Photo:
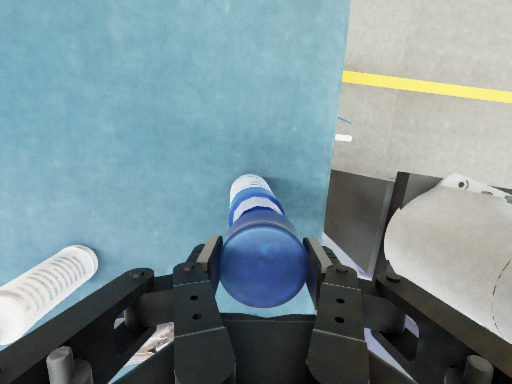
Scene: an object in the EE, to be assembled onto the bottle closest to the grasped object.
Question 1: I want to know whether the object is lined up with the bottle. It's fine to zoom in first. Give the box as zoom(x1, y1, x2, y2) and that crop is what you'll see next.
zoom(220, 190, 330, 300)
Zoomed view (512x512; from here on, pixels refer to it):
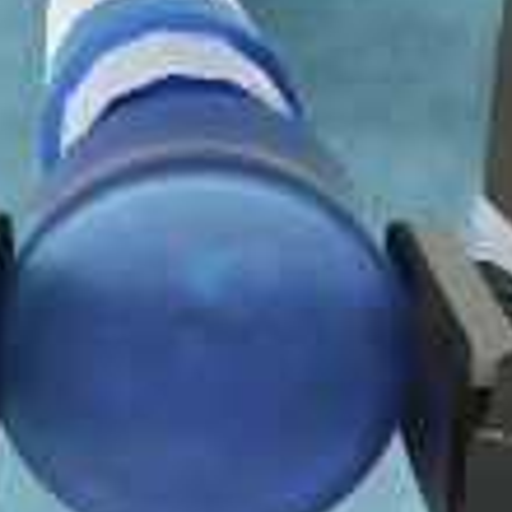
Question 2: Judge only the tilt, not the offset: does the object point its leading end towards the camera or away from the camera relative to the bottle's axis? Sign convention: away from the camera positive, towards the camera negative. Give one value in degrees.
-2
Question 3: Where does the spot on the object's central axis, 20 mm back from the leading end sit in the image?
(198, 320)
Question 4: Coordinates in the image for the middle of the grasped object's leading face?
(197, 253)
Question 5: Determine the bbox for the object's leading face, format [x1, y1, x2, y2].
[28, 90, 367, 408]
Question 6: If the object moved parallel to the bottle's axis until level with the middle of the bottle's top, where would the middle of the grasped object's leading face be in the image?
(187, 213)
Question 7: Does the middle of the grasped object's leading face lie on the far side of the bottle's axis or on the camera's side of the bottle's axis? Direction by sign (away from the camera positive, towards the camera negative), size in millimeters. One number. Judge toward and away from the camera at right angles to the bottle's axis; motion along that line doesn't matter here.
+3
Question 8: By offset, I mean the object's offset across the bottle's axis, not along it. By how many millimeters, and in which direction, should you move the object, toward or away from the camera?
3 mm toward the camera
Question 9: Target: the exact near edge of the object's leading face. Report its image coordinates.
(155, 95)
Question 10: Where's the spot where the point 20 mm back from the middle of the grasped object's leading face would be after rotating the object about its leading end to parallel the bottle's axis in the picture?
(211, 311)
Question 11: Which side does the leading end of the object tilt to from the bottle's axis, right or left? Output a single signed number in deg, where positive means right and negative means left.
+5
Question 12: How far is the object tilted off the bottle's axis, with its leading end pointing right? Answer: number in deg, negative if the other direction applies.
+5
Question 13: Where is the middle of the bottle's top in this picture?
(186, 191)
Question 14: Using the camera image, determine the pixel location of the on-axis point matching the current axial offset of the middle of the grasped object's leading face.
(196, 230)
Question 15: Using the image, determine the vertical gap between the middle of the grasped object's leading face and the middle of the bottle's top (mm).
17 mm
